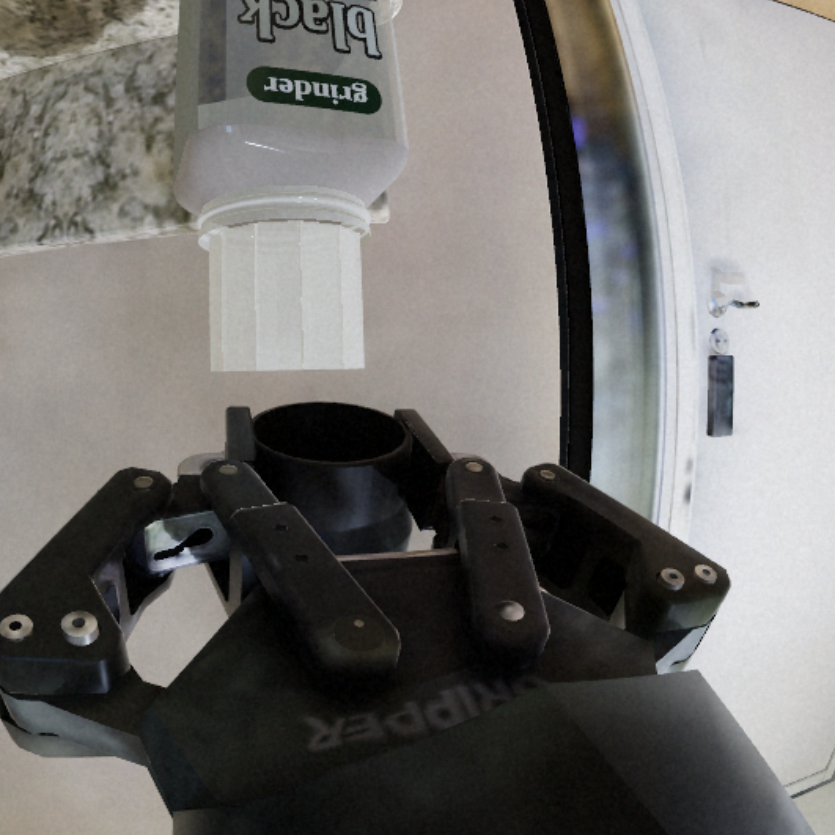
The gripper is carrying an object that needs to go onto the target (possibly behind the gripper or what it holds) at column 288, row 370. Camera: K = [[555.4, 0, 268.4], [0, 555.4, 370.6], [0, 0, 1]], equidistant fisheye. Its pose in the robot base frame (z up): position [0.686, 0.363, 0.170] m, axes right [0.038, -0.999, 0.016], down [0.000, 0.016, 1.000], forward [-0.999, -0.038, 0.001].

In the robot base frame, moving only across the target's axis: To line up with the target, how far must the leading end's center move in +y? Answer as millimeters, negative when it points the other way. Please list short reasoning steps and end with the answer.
Move right ≈ -10.9 mm, along [0.11, -0.99, 0.00]
Move away from the camera ≈ -5.6 mm, along [-0.99, -0.11, 0.00]
y: -10.9 × -0.99 + -5.6 × -0.11 = 11.4 mm
So: +11.4
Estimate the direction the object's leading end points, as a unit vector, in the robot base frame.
[0.29, -0.01, -0.96]
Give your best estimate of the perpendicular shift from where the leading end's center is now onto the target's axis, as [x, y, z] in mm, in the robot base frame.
[4.3, 11.5, 0.0]
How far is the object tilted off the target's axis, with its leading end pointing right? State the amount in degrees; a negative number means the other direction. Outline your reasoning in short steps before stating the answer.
Leading end at (329, 428)
30 mm back along its center line: (323, 519)
If it were straight, that would be at (329, 531)
The difference has a component of 4.7 px left
At about 3.4 px/mm, that's 4.7 / 3.4 = 1.4 mm
Its rear end leans asin(1.4 / 30) = 3° that way, so its leading end points right
So: +3
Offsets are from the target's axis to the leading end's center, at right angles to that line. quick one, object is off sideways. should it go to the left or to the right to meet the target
to the left
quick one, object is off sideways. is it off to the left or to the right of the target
to the right
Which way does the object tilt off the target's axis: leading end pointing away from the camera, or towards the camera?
Towards
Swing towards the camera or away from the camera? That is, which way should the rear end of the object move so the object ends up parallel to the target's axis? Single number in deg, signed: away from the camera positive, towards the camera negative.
-17
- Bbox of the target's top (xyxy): [211, 369, 364, 371]
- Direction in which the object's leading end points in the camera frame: [0.01, -0.96, -0.29]
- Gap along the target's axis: 16.4 mm
